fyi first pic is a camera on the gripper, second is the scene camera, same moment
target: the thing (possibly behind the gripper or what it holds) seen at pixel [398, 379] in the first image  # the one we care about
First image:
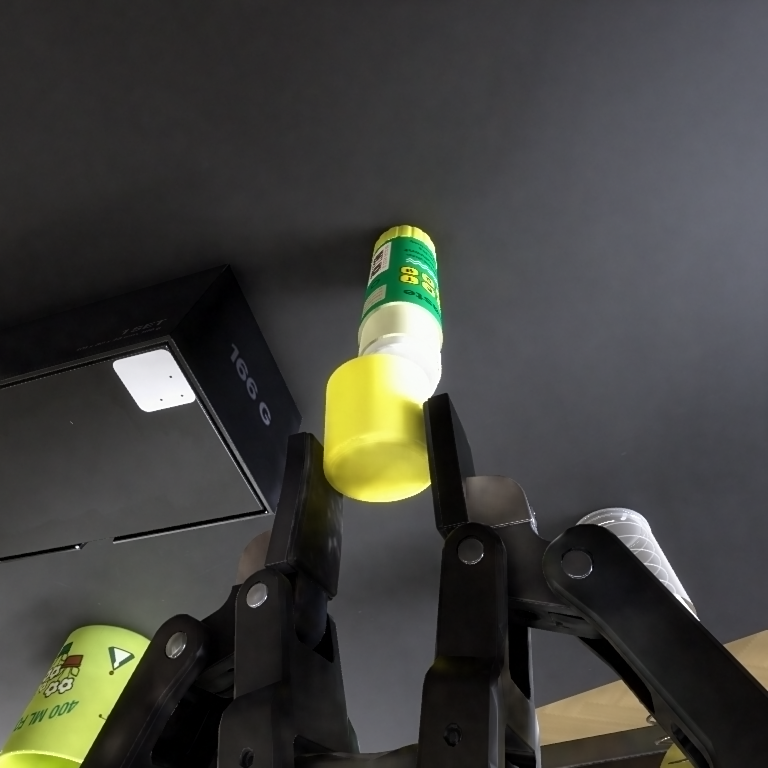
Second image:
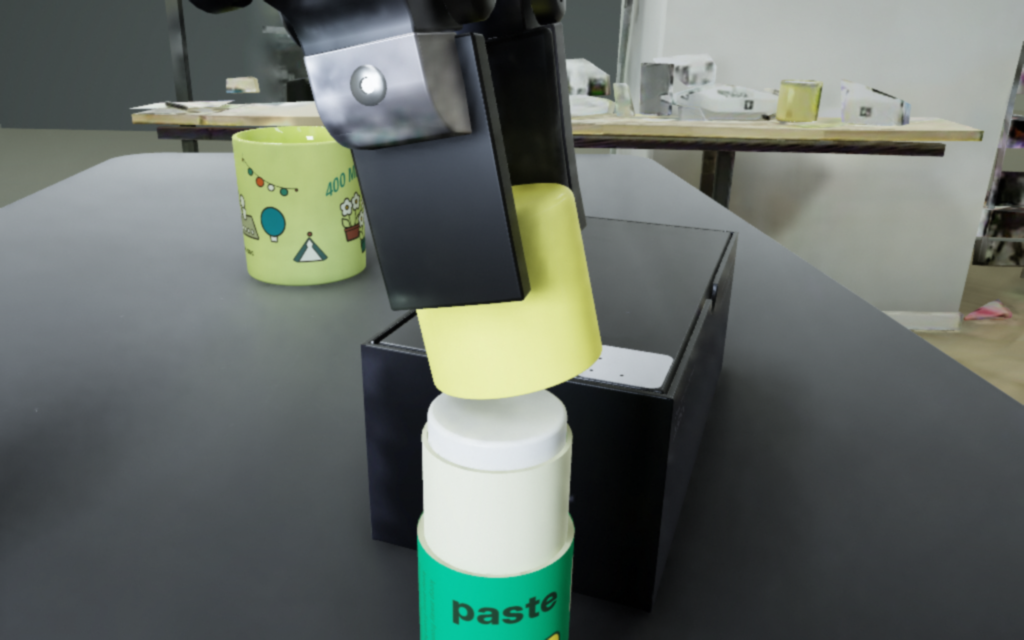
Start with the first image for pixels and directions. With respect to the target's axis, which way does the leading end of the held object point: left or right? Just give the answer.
Left
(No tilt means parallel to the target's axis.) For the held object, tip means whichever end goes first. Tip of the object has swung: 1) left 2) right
1
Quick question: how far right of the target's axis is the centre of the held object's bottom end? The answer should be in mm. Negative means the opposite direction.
-5.7
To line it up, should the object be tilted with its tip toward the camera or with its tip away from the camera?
Tilt it 12° with its tip away from the camera.
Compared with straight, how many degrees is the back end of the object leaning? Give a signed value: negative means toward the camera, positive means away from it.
+12°
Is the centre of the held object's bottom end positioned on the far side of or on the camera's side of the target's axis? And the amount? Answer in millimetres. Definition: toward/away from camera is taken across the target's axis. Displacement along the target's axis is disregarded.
Far side, 0.4 mm
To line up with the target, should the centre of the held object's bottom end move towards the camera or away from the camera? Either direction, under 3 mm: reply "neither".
neither
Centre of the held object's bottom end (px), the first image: (378, 391)
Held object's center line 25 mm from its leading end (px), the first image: (381, 460)
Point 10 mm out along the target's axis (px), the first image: (397, 397)
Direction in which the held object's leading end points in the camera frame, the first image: [-0.04, -0.71, 0.70]
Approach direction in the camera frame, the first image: [0.05, -0.55, 0.83]
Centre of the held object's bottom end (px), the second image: (517, 361)
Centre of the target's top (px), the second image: (497, 408)
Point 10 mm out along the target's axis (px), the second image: (498, 356)
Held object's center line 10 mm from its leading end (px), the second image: (506, 309)
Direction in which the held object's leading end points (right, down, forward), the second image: [0.20, 0.93, 0.30]
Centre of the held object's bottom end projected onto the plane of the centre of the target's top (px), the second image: (516, 396)
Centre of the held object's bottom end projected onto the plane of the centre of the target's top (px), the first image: (379, 379)
